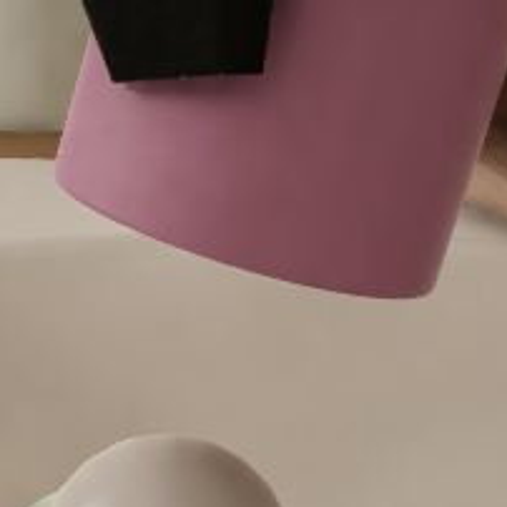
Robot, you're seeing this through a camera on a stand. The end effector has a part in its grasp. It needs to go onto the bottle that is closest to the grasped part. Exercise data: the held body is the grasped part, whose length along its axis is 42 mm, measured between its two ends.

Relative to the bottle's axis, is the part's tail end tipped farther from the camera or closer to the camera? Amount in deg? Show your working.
If it were straight, the part would be seen about 70° from end-on
It's seen about 80° from end-on
Its tail end leans 80 - 70 = 10° farther from the camera, so its lower end points closer to the camera
So: 10 degrees farther
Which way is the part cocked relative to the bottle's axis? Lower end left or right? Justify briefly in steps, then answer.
Lower end at (244, 229)
20 mm back along its center line: (309, 14)
If it were straight, that would be at (275, 12)
The difference has a component of 34.7 px right
At about 11.36 px/mm, that's 34.7 / 11.36 = 3.1 mm
Its tail end leans asin(3.1 / 20) = 9° that way, so its lower end points left
So: Left
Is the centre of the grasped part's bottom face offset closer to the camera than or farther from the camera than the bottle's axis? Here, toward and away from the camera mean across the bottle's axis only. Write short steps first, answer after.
Lower end at (244, 229), bottle at (181, 449)
Gap along the axis ≈ 19.8 mm
Pushed straight on, it lands at (216, 420)
Its miss has a component of 33.8 px farther from the camera
Scale that way ≈ 4.59 px/mm
Offset = 33.8 / 4.59 = 7.4 mm
So: Farther
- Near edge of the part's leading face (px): (245, 271)
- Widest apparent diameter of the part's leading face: 398 px
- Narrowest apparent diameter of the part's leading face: 72 px
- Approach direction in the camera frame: [-0.12, 0.86, 0.49]
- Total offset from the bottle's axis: 7.9 mm
